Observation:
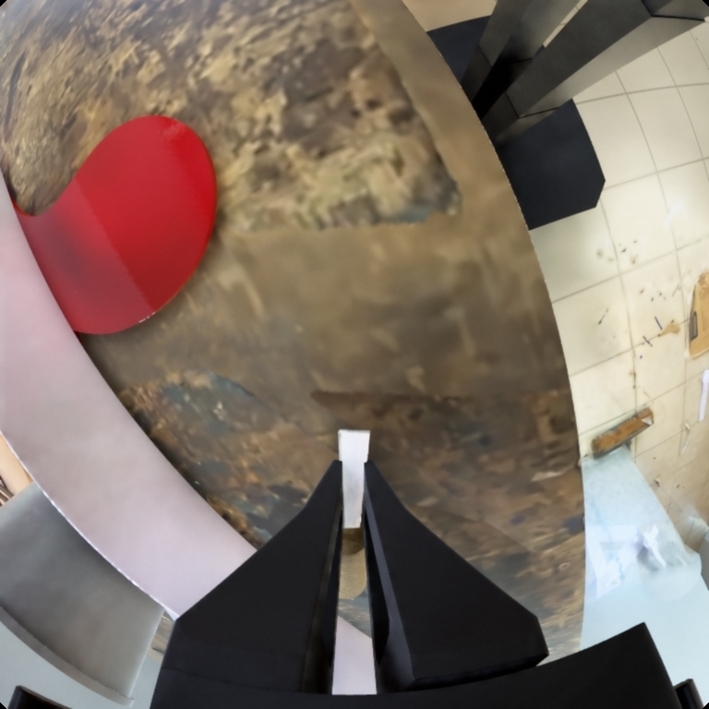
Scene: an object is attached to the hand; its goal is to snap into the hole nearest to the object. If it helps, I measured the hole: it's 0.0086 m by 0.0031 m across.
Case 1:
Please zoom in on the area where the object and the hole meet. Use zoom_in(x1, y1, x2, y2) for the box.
zoom_in(260, 440, 380, 560)
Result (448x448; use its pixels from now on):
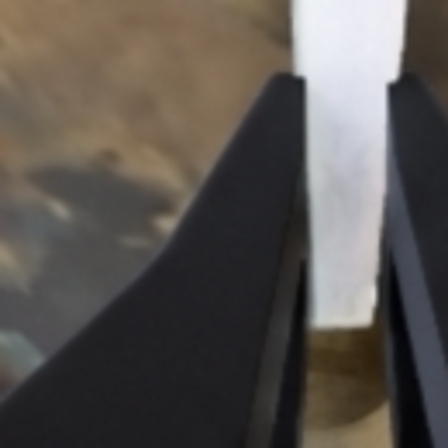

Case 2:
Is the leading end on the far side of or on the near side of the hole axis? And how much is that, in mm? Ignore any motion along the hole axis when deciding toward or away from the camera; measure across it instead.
0.2 mm to the far side

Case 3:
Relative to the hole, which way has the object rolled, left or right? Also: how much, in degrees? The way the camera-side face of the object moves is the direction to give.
0 degrees

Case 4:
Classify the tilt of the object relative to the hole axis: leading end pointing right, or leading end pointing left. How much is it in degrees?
1 degree left

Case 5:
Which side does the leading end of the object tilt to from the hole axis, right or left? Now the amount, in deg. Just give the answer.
1 degree left

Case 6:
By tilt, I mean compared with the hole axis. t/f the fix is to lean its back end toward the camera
true

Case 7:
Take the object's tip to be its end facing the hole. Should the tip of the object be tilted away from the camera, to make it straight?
Yes

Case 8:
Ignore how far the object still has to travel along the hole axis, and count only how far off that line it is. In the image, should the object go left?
Yes

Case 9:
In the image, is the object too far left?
No

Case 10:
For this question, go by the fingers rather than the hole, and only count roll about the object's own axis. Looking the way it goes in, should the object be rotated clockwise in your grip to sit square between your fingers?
No
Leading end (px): (340, 325)
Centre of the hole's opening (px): (315, 359)
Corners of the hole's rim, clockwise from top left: (274, 341), (362, 353), (357, 378), (268, 365)
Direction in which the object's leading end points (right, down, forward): [-0.02, 0.98, 0.20]
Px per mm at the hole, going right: 10.5

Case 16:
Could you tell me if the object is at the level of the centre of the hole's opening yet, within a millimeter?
No
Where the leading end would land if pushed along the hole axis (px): (340, 358)
